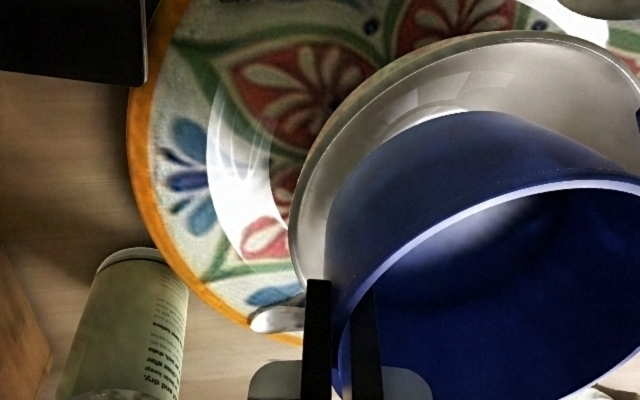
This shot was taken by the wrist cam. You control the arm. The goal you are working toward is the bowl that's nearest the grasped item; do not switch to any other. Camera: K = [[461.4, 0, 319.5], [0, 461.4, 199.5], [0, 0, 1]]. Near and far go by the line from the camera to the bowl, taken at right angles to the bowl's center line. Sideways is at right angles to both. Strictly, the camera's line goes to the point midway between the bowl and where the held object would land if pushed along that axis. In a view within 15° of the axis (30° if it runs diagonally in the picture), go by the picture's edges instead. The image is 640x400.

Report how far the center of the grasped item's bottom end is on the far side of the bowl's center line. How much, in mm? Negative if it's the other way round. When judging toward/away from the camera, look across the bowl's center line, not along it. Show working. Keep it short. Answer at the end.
Leading end at (446, 223), bowl at (471, 222)
Gap along the axis ≈ 2.7 mm
Pushed straight in, it lands at (444, 218)
Its miss has a component of 16.7 px nearer to the camera
Scale that way ≈ 1.85 px/mm
Offset = 16.7 / 1.85 = 9.0 mm
Final answer: -9.0

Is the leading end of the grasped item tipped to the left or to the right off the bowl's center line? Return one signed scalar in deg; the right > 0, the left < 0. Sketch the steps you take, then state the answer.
Leading end at (446, 223)
50 mm back along its center line: (509, 331)
If it were straight, that would be at (511, 329)
The difference has a component of 3.5 px to the left
At about 3.52 px/mm, that's 3.5 / 3.52 = 1.0 mm
Its rear end leans asin(1.0 / 50) = 1° that way, so its leading end points to the right
Final answer: 1

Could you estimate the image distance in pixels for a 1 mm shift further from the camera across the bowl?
1.8

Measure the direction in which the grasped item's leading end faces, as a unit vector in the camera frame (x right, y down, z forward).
[-0.14, -0.59, 0.80]
